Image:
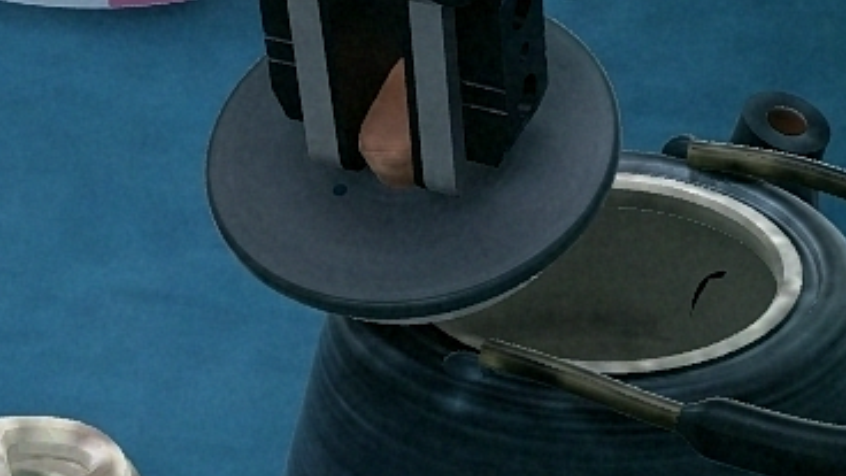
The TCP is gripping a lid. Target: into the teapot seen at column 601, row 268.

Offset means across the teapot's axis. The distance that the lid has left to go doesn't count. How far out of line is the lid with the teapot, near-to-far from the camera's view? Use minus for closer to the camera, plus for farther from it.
-4.0 mm
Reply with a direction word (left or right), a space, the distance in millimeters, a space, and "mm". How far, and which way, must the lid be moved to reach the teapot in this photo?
right 26.5 mm
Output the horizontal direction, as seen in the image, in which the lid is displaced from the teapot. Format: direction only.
left
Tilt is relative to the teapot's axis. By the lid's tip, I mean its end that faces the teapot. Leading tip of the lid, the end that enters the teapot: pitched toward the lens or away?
Away
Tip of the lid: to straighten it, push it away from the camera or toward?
Toward
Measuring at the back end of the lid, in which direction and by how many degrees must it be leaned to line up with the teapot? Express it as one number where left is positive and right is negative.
-9°
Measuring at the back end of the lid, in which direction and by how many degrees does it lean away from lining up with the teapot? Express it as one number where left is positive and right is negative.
+9°
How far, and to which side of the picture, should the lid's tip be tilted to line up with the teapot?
9° to the left
